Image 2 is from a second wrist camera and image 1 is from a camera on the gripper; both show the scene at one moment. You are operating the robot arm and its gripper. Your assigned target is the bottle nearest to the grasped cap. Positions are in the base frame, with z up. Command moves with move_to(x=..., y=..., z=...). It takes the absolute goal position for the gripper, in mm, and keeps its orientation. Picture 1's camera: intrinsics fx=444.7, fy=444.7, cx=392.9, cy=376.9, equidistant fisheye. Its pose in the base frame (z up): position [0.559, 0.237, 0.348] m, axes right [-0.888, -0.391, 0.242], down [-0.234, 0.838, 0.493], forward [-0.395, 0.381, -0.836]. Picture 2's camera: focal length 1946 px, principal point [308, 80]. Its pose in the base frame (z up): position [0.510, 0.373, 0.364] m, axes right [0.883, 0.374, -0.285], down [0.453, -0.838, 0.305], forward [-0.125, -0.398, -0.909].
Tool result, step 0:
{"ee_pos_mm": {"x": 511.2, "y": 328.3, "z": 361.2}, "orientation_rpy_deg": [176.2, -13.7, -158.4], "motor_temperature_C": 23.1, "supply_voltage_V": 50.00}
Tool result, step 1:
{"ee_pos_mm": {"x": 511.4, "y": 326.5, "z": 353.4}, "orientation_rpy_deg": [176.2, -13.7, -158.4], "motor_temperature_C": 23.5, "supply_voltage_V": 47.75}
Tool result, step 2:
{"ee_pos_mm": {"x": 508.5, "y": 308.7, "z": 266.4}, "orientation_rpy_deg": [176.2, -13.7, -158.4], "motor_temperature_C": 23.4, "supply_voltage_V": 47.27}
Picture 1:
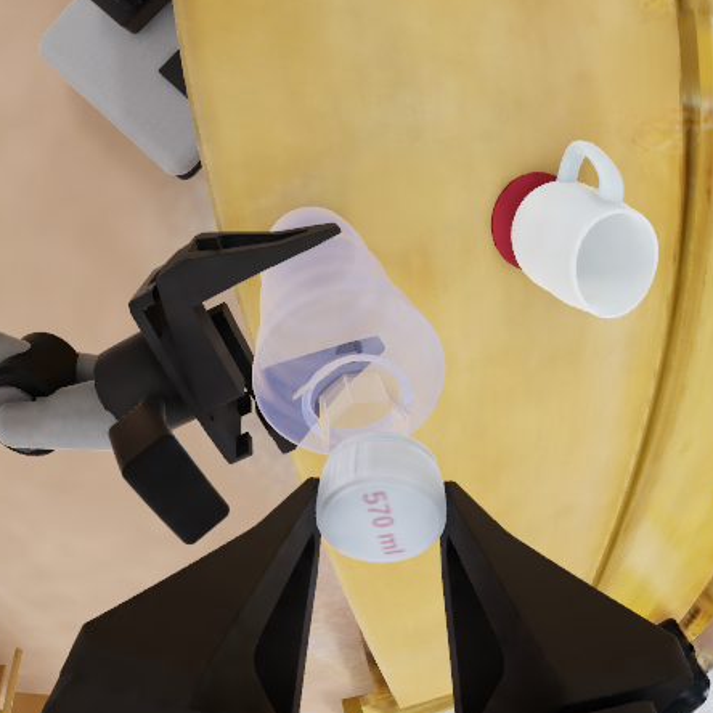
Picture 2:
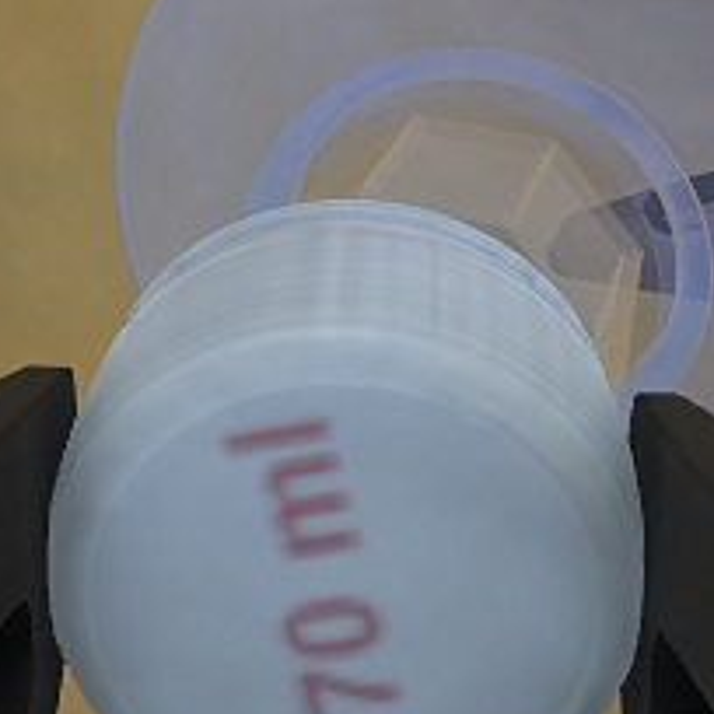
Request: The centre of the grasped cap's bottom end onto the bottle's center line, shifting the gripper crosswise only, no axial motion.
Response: move_to(x=510.3, y=306.2, z=266.4)
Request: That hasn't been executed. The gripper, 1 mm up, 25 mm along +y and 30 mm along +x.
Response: move_to(x=538.5, y=333.7, z=267.4)
